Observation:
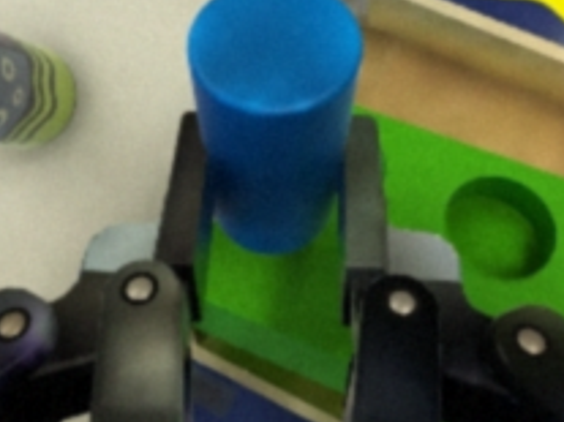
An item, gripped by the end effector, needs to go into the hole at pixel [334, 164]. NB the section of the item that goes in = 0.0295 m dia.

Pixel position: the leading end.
(273, 198)
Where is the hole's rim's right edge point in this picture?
(387, 168)
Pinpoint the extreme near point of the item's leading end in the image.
(267, 256)
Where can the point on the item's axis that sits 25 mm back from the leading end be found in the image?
(273, 144)
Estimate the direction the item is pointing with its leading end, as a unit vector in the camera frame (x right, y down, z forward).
[-0.01, 0.53, 0.85]
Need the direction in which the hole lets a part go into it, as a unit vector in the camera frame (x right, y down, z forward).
[0.00, 0.52, 0.85]
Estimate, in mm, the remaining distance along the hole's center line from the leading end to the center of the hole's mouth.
22.1 mm
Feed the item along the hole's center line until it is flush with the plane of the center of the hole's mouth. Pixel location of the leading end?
(274, 234)
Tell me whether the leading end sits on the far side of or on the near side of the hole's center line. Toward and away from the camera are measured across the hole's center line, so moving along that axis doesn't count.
near side
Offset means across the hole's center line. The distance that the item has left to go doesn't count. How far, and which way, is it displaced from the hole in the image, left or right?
15.0 mm left
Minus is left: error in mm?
-15.0 mm
